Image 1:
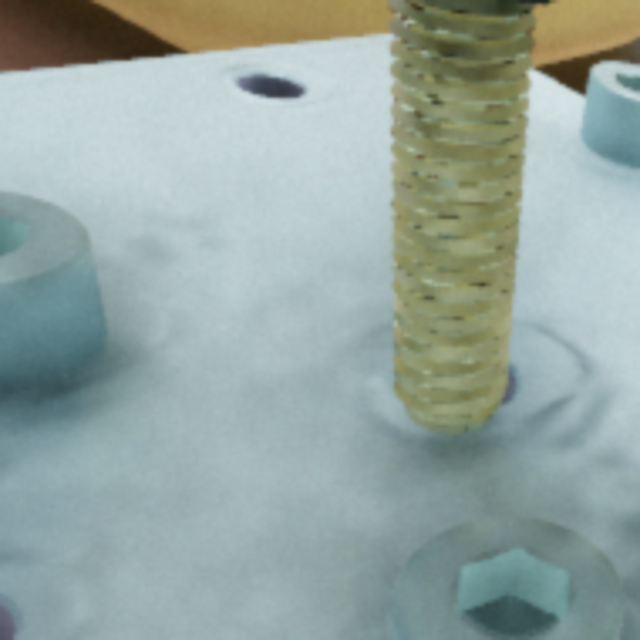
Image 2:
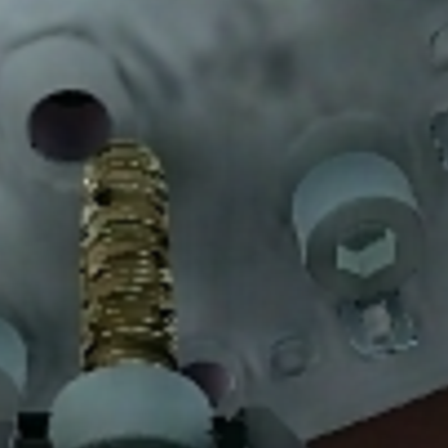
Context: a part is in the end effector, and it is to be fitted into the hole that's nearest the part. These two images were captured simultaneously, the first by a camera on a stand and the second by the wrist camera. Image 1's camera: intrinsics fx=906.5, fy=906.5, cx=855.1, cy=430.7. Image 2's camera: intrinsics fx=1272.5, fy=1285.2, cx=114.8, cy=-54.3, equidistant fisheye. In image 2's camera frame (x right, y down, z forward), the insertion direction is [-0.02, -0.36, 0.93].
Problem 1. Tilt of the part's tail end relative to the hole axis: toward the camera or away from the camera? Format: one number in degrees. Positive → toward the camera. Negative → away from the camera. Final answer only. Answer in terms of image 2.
-2.0

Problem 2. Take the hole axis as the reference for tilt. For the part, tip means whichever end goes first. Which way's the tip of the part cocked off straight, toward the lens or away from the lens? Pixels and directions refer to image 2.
Toward

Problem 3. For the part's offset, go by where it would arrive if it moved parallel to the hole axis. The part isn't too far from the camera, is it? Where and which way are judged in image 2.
Yes, it is.

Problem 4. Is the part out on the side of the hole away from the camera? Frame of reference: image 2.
Yes
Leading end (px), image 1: [453, 410]
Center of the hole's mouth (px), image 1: [466, 377]
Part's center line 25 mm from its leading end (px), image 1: [464, 97]
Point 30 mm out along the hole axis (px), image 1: [501, 14]
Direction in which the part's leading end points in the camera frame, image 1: [-0.29, 0.75, 0.59]
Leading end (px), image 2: [125, 164]
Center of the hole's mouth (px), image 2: [69, 128]
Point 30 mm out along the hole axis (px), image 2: [65, 317]
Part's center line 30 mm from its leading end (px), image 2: [131, 371]
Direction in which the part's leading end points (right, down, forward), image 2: [-0.01, -0.40, 0.92]
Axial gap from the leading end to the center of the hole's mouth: 1.6 mm
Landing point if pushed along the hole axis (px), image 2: [124, 156]
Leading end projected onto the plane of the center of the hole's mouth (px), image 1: [452, 425]
